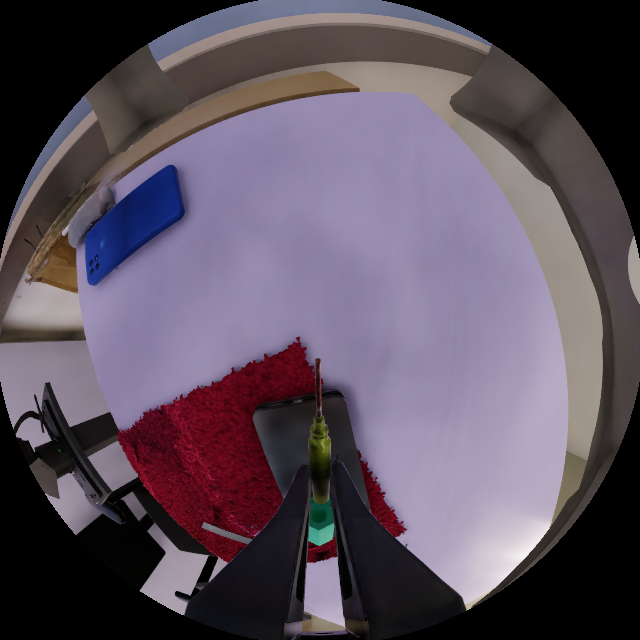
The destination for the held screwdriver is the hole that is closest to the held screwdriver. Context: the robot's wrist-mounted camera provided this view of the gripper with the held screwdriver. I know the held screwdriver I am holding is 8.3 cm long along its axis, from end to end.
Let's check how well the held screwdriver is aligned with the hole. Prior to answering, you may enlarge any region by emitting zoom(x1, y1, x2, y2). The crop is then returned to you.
zoom(250, 430, 350, 530)
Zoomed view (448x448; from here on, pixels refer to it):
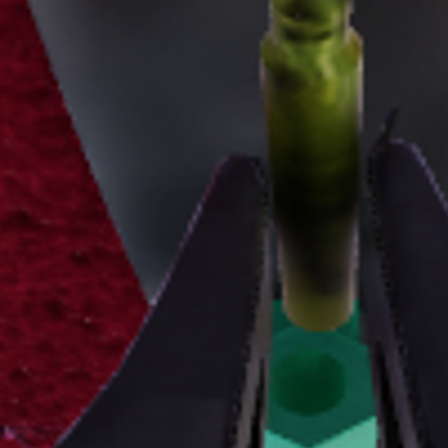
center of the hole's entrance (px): [307, 383]
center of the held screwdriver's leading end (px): [319, 306]
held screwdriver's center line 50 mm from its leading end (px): [310, 26]
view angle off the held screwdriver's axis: 29°
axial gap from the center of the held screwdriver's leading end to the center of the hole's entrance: 21.6 mm
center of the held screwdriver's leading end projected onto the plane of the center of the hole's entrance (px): [319, 369]

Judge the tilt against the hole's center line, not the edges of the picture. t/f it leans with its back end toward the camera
false

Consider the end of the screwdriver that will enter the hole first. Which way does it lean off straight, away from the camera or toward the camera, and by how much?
Toward the camera, 4°

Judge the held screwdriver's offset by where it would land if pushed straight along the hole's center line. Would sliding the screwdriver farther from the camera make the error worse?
Yes

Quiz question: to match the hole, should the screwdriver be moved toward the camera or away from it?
Toward it

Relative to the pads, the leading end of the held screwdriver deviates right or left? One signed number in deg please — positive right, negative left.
1
